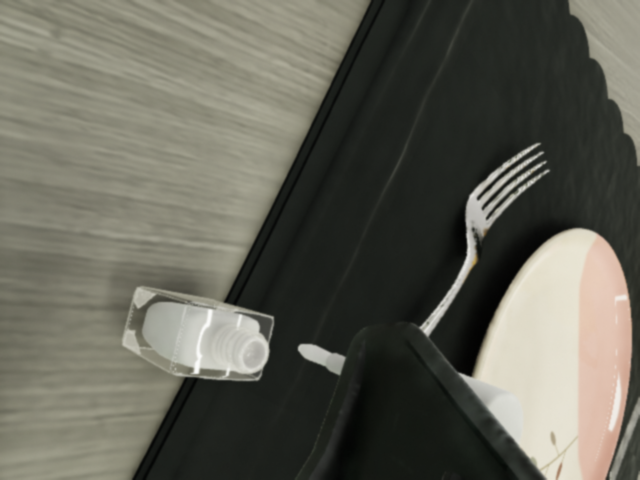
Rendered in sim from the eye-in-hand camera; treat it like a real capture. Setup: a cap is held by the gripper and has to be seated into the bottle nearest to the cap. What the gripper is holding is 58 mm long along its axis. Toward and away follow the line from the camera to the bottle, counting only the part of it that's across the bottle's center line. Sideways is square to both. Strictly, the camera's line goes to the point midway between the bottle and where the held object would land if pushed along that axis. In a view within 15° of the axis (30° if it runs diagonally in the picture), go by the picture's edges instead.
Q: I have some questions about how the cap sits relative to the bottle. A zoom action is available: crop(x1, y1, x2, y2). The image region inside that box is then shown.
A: crop(210, 240, 380, 410)
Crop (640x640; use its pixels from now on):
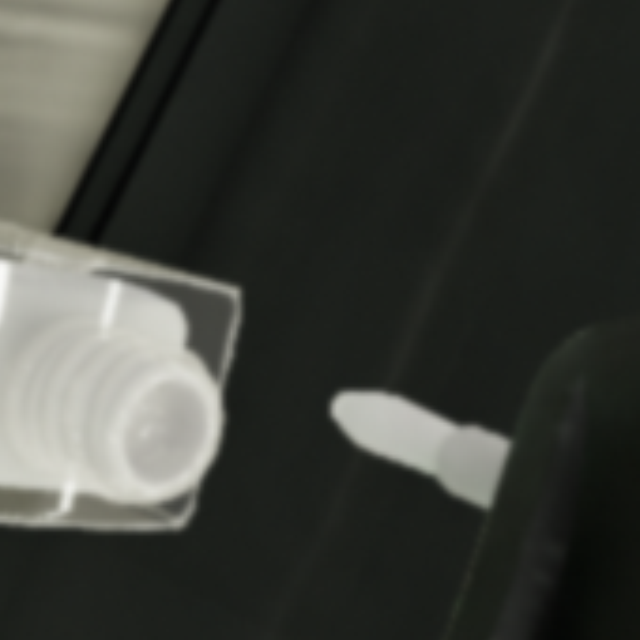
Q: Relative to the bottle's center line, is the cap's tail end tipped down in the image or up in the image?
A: down
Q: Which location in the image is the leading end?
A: (345, 406)
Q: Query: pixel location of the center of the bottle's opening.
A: (168, 432)
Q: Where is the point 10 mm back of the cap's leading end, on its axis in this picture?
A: (441, 449)
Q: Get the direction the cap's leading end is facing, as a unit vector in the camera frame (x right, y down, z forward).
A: [-0.62, -0.13, 0.77]
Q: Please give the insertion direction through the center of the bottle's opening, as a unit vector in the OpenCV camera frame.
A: [-0.68, -0.10, 0.72]
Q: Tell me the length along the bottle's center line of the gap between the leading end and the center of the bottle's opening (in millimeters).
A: 15.8 mm
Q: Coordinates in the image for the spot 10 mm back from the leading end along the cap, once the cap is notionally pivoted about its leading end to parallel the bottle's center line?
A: (450, 443)
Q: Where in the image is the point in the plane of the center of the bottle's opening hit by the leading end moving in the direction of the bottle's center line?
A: (199, 355)
